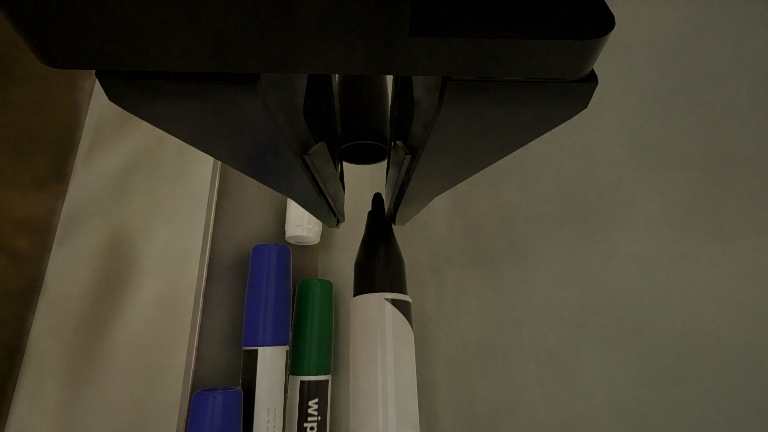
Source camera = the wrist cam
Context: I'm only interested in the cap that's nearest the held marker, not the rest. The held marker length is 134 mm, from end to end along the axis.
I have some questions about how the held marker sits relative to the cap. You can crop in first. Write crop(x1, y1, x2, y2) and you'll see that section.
crop(240, 80, 450, 290)
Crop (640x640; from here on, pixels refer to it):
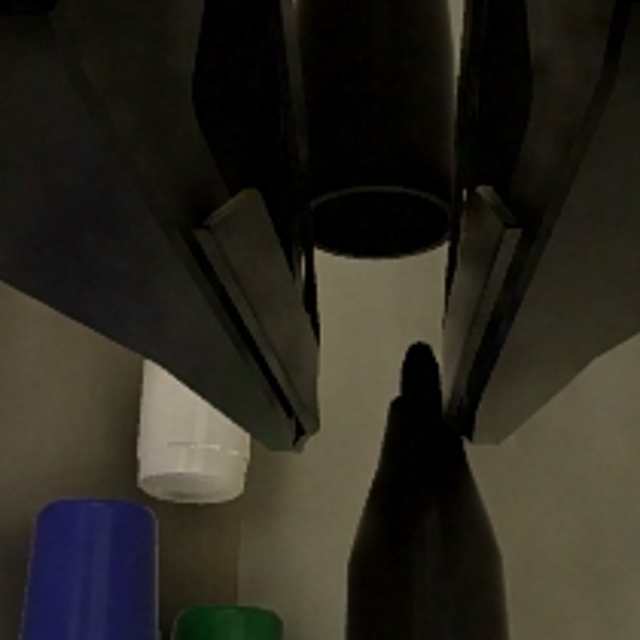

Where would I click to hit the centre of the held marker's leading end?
x=419, y=340

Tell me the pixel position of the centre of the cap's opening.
x=377, y=224

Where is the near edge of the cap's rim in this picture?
x=375, y=188

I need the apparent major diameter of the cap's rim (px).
145 px

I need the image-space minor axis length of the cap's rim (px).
67 px

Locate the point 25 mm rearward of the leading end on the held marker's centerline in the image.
x=426, y=570

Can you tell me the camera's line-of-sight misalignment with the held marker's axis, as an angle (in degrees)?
62°

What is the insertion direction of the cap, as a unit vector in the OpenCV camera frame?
[-0.02, -0.95, 0.31]

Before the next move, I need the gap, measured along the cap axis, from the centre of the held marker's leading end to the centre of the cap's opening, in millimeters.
12 mm

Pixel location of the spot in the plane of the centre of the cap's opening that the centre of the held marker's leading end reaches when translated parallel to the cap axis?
x=417, y=237

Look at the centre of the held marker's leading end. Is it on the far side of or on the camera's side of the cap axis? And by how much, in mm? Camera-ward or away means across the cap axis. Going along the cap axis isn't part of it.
Far side, 3 mm

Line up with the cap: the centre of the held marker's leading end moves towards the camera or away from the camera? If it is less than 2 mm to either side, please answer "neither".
Towards

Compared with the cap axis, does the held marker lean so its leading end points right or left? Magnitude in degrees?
0°

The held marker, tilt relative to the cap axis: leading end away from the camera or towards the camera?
Away

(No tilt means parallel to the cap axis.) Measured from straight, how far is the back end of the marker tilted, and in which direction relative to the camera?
7°, toward the camera

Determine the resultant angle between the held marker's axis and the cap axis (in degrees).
7°
